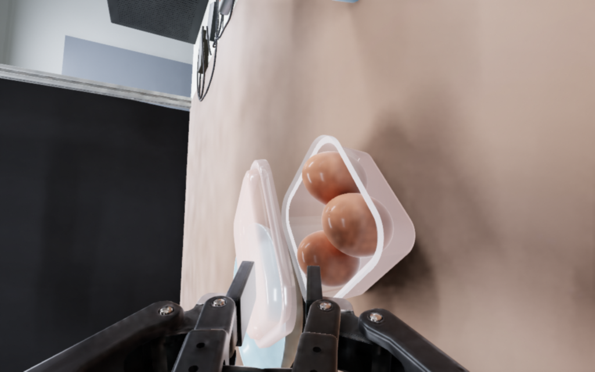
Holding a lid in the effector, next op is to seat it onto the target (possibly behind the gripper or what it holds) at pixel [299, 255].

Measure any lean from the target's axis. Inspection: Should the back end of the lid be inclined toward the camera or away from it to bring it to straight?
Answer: The back end should be inclined 8° toward the camera.
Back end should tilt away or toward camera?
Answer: toward
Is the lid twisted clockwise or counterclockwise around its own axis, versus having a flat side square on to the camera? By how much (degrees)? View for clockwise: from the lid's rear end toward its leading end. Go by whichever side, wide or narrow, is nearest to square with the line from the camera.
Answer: 20° counterclockwise
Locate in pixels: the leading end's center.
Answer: [264, 254]
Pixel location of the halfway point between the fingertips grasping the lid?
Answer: [281, 282]
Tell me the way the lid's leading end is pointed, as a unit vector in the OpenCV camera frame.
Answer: [0.94, -0.03, 0.34]
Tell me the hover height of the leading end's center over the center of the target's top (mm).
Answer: 26
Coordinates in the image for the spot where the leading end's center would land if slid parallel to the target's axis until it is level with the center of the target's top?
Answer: [299, 252]
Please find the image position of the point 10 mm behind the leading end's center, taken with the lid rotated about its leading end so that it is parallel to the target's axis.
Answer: [249, 255]
